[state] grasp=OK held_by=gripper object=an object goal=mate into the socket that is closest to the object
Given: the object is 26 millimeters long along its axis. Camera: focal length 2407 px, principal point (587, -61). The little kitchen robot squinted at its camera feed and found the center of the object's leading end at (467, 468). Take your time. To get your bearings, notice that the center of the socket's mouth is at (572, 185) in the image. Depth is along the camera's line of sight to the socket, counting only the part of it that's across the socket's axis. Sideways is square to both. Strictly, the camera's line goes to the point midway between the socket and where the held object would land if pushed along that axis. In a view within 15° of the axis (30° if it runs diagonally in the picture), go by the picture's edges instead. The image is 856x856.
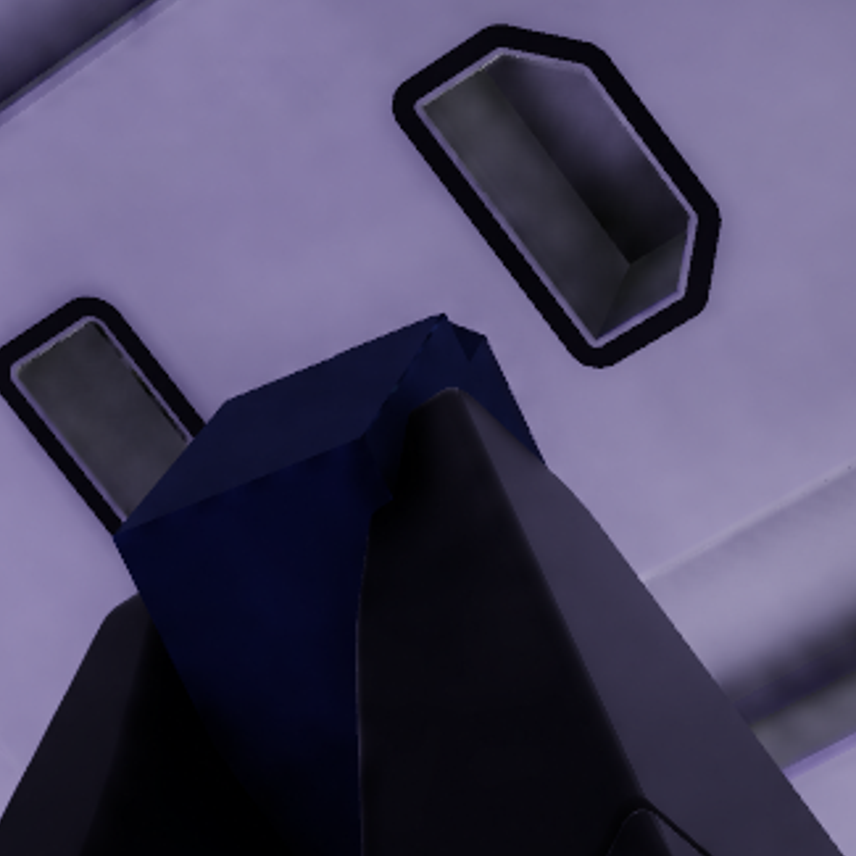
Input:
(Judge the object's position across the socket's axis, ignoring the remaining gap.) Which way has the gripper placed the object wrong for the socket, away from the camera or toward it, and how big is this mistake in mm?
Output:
Away from the camera, 4.5 mm.
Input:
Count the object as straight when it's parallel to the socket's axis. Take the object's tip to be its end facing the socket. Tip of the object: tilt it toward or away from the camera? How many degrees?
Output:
Toward, 7°
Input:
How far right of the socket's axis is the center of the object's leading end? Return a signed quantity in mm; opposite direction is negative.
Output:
2.3
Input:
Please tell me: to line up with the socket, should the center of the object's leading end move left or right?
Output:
left
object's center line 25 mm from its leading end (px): (350, 695)
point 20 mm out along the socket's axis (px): (496, 323)
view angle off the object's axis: 25°
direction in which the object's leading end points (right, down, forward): [0.15, -0.17, 0.97]
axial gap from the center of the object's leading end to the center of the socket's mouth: 27.0 mm
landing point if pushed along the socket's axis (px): (573, 260)
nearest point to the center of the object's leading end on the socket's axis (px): (464, 381)
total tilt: 7°
